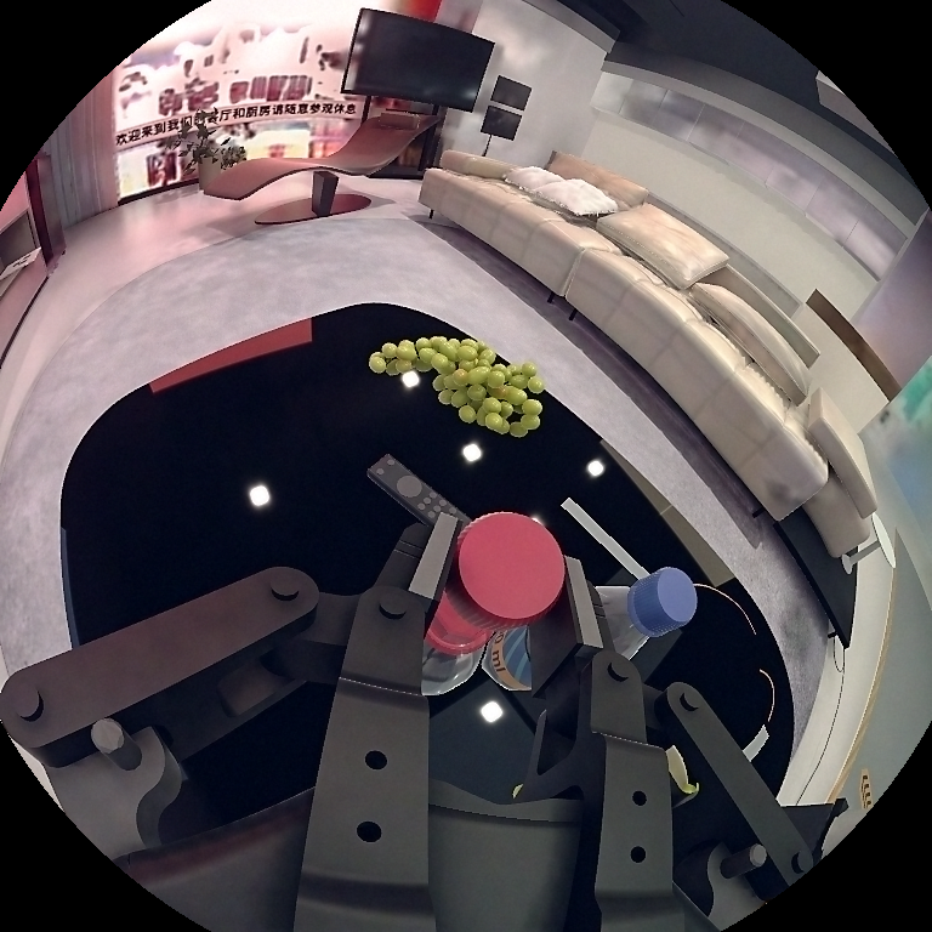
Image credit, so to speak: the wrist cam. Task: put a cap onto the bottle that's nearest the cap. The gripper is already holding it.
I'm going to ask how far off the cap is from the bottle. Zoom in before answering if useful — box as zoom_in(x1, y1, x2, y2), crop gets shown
zoom_in(350, 490, 550, 690)
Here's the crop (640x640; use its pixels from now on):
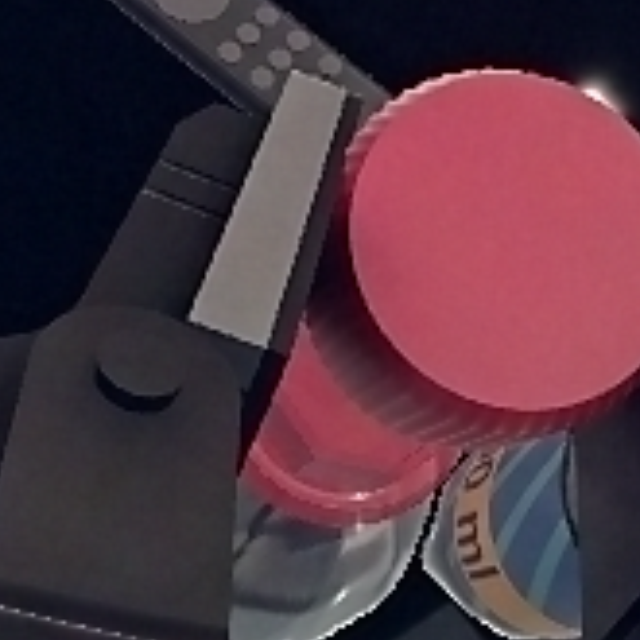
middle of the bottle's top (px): (378, 364)
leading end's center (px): (469, 282)
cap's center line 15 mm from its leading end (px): (521, 238)
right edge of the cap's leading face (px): (628, 288)
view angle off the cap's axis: 20.4°
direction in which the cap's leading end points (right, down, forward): [-0.19, 0.50, 0.84]
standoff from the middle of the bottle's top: 26.3 mm
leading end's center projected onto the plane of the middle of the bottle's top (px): (390, 356)
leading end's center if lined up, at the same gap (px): (454, 292)
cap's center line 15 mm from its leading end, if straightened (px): (531, 222)

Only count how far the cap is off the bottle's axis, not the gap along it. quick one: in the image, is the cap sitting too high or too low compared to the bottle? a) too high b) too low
a

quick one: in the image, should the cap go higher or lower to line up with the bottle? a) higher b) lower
b

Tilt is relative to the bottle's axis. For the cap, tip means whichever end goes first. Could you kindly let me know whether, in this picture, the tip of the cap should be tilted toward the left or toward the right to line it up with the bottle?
The tip should be tilted toward the left.

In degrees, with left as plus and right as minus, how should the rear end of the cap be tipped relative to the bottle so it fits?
-3.4°
